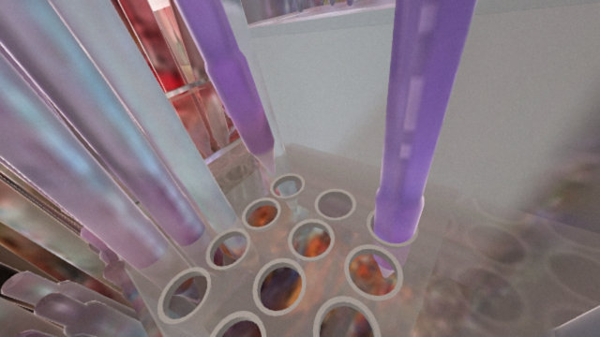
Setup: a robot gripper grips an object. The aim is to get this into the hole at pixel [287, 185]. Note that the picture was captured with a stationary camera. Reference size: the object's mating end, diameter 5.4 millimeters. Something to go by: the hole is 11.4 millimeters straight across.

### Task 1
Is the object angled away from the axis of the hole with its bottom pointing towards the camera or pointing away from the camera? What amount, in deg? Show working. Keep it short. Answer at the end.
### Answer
If it were straight, the object would be seen about 52° from end-on
It's seen about 48° from end-on
Its top leans 52 - 48 = 4° towards the camera, so its bottom points away from the camera
Answer: away, 4°
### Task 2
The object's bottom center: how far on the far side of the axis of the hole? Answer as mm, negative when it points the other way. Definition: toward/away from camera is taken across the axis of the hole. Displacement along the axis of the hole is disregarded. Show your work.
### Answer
Bottom at [274, 174], hole at [287, 185]
Gap along the axis ≈ 0.9 mm
Pushed straight in, it lands at [274, 176]
Its miss has a component of 12.2 px away from the camera
Scale that way ≈ 1.6 px/mm
Offset = 12.2 / 1.6 = 7.6 mm
Answer: 7.6
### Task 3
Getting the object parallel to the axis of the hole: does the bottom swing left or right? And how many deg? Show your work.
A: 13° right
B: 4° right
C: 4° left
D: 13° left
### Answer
Bottom at [274, 174]
50 mm back along its center line: [214, 38]
If it were straight, that would be at [228, 33]
The difference has a component of 14.1 px left
At about 3.94 px/mm, that's 14.1 / 3.94 = 3.6 mm
Its top leans asin(3.6 / 50) = 4° that way, so its bottom points right
Answer: C
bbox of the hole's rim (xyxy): [272, 175, 302, 195]
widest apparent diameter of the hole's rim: 30 px
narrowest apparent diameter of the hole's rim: 20 px
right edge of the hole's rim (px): [301, 180]
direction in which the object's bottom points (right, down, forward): [0.22, 0.70, 0.68]
